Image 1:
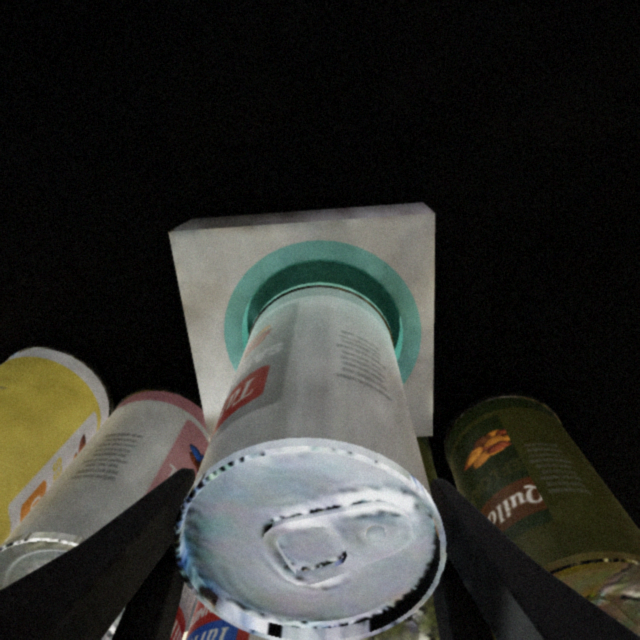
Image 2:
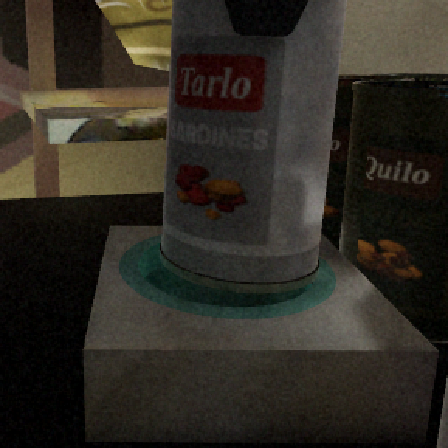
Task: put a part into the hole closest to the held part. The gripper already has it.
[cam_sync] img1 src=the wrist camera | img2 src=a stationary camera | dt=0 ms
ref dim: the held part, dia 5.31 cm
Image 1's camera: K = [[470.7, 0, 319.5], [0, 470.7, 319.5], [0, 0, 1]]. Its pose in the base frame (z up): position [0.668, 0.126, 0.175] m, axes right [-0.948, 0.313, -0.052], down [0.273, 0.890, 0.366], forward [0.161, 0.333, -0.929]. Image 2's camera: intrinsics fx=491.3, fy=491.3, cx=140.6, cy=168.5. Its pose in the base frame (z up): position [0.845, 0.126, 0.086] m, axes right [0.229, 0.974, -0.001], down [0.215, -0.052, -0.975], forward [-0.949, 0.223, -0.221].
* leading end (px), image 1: (320, 351)
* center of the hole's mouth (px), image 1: (321, 337)
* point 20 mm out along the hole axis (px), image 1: (318, 362)
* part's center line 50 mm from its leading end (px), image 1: (315, 436)
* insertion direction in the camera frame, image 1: [0.05, -0.37, 0.93]
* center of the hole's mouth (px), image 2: (223, 264)
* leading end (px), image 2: (236, 258)
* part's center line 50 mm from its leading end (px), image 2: (248, 112)
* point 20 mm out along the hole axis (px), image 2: (226, 209)
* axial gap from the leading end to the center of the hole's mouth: 2.5 mm
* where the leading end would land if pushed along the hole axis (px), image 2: (236, 265)
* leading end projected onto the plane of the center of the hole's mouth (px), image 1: (320, 348)
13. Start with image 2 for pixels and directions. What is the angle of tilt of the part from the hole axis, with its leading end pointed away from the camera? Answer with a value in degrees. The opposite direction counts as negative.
-1.6
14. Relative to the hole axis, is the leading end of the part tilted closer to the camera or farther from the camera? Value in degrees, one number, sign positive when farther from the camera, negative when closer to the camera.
-1.6
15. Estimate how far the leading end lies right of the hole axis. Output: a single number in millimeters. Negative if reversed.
4.3
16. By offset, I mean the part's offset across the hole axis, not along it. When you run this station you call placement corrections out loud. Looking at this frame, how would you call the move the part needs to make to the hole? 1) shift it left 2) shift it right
1
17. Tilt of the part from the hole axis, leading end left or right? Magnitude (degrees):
left, 1.7°
